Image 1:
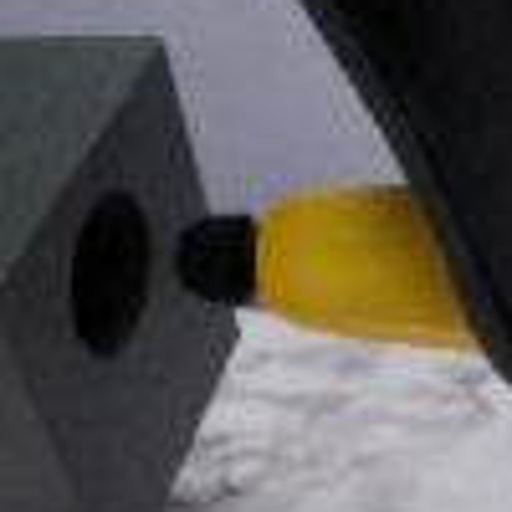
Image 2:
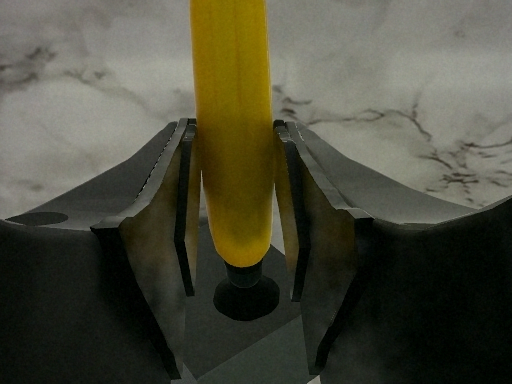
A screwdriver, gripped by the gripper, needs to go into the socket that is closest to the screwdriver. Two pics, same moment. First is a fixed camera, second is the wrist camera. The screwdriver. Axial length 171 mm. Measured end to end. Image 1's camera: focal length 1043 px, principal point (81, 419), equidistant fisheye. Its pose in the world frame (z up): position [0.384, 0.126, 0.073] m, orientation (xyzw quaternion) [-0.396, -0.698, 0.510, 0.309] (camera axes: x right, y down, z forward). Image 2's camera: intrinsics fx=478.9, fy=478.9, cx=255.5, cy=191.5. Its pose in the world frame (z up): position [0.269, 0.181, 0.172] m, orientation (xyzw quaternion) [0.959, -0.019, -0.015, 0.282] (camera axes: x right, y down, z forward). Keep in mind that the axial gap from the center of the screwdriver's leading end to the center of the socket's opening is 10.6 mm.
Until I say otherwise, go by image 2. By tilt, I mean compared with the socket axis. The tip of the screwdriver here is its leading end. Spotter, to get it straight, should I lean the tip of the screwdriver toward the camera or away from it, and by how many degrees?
Toward the camera, 5°
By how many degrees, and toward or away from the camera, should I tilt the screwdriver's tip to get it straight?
5 degrees, toward the camera.
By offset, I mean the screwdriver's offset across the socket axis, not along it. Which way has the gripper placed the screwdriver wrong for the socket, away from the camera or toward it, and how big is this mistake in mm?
Toward the camera, 3 mm.
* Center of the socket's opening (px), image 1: (113, 274)
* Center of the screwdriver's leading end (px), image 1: (184, 259)
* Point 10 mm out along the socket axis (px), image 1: (179, 282)
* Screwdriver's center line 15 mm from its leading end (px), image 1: (291, 261)
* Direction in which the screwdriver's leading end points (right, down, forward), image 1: [-0.86, -0.08, 0.51]
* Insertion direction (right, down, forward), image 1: [-0.87, -0.17, 0.47]
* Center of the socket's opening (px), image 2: (246, 295)
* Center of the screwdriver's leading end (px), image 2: (244, 278)
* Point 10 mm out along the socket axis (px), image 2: (245, 273)
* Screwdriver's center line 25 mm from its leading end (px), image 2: (241, 222)
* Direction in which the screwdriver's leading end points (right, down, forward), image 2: [0.03, 0.79, 0.61]
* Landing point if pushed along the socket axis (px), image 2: (246, 301)
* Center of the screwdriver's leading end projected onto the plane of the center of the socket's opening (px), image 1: (114, 251)
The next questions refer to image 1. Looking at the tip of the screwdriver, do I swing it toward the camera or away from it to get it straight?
Toward
